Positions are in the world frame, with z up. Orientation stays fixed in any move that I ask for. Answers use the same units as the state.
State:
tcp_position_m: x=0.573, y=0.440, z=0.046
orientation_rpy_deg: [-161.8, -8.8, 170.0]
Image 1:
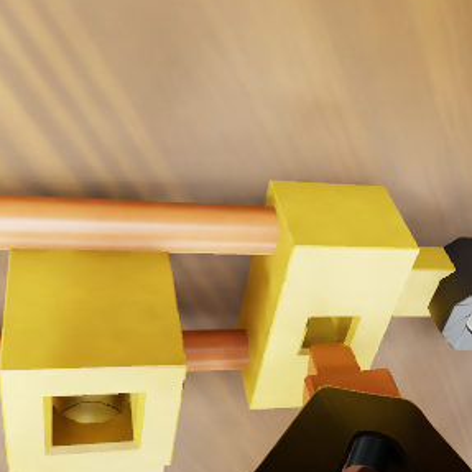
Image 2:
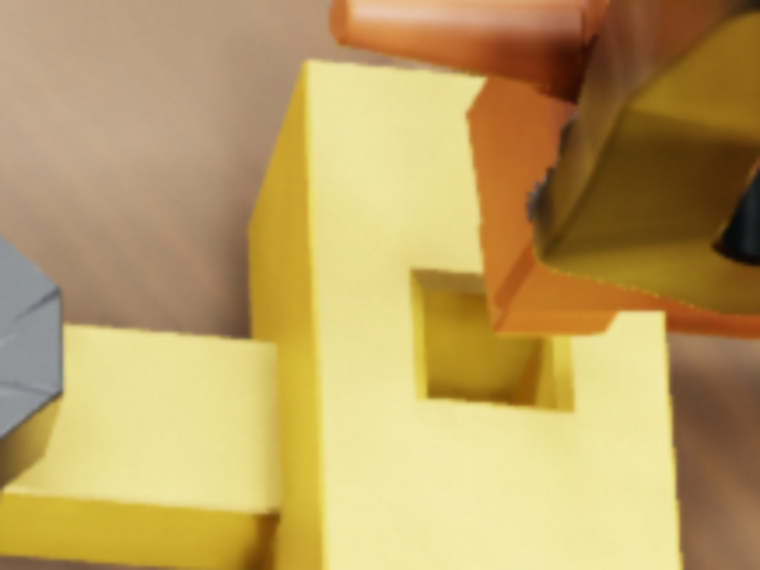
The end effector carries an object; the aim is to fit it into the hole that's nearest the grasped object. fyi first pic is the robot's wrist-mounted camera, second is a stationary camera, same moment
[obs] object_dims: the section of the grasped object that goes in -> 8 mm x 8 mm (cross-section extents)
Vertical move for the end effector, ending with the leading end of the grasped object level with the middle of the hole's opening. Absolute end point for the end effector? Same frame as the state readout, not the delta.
x=0.573, y=0.440, z=0.042

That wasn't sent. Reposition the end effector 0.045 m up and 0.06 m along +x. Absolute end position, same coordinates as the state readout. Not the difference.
x=0.633, y=0.440, z=0.091
